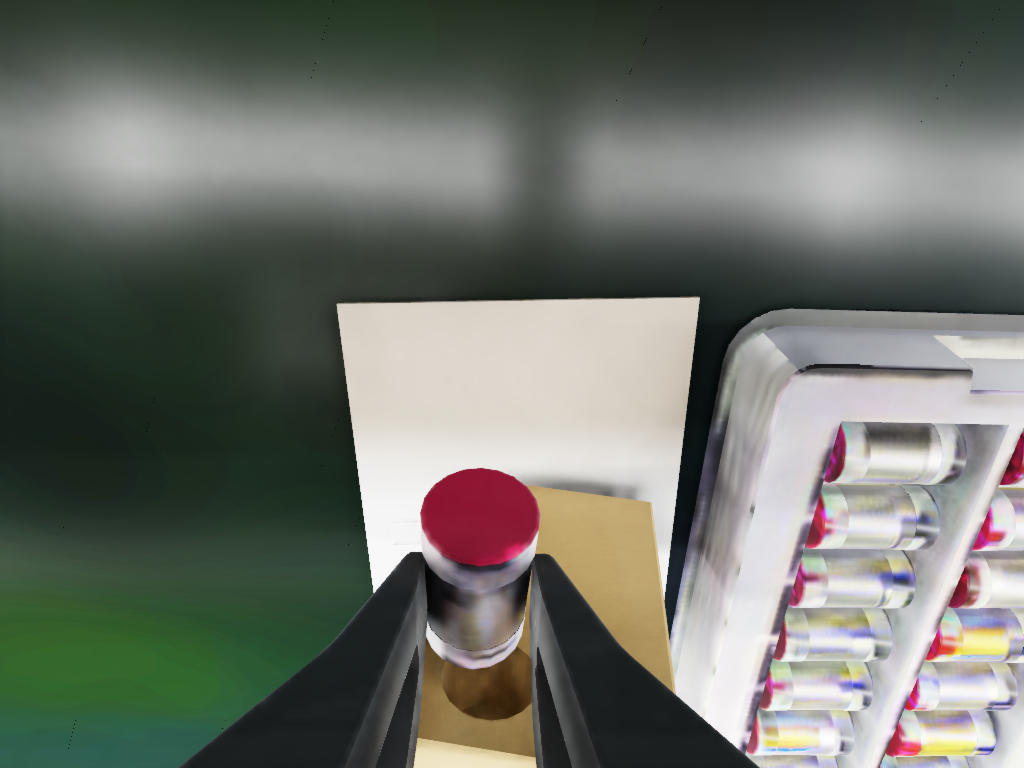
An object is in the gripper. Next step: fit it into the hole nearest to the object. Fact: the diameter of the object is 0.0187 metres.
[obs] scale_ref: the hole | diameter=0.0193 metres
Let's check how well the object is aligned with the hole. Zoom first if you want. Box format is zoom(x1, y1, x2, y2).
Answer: zoom(260, 348, 680, 768)
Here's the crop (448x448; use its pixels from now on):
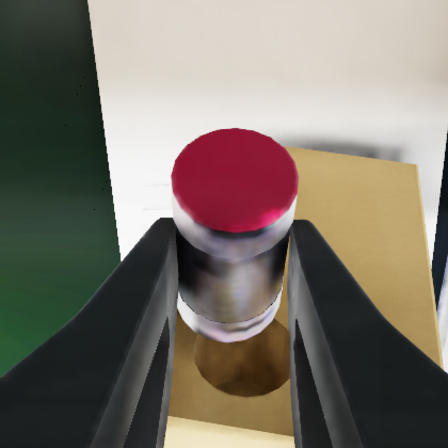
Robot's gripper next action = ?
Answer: Swing the object's tail end 16 degrees away from the camera, pivoting on its leading end. Shift the object 4 mm right. Then slide it straight in.
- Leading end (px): [228, 291]
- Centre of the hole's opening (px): [245, 350]
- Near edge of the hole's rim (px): [242, 397]
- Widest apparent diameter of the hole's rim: 104 px
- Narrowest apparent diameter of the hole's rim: 86 px
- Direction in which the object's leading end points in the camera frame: [-0.07, 0.75, 0.66]
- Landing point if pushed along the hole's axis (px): [223, 348]
